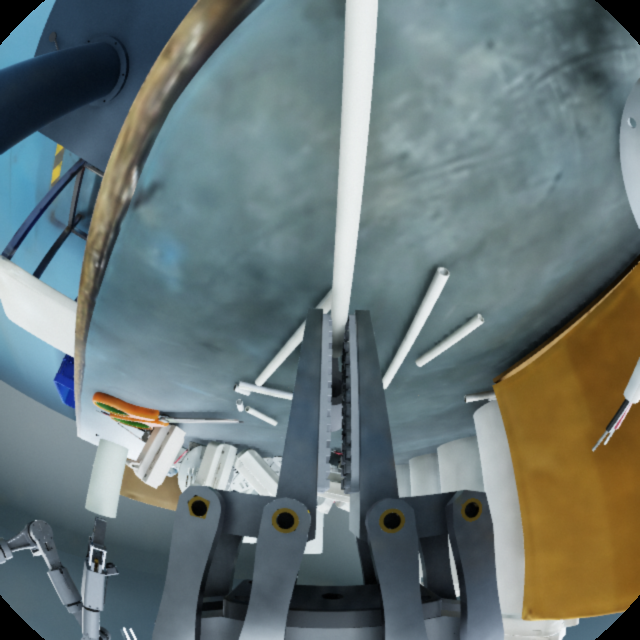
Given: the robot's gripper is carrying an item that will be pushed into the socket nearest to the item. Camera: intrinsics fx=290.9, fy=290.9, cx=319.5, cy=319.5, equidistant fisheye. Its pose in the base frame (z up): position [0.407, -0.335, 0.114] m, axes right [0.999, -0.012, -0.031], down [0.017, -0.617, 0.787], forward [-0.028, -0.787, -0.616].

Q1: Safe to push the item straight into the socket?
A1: No. Move the item 3.6 mm toward the camera. Then slide it straight in.
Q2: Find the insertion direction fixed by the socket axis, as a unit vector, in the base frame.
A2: [0.00, -1.00, 0.00]
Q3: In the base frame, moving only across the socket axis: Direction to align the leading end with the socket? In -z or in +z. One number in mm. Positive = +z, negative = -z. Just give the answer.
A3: 3.5
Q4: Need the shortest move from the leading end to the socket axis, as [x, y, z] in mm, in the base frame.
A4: [-0.4, 0.0, 3.5]
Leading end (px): (335, 351)
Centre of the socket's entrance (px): (332, 387)
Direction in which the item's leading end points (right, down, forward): [-0.01, 0.62, 0.78]
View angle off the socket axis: 25 deg
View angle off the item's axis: 32 deg
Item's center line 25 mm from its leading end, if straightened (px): (338, 308)
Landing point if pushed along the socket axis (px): (333, 380)
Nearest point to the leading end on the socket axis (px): (334, 360)
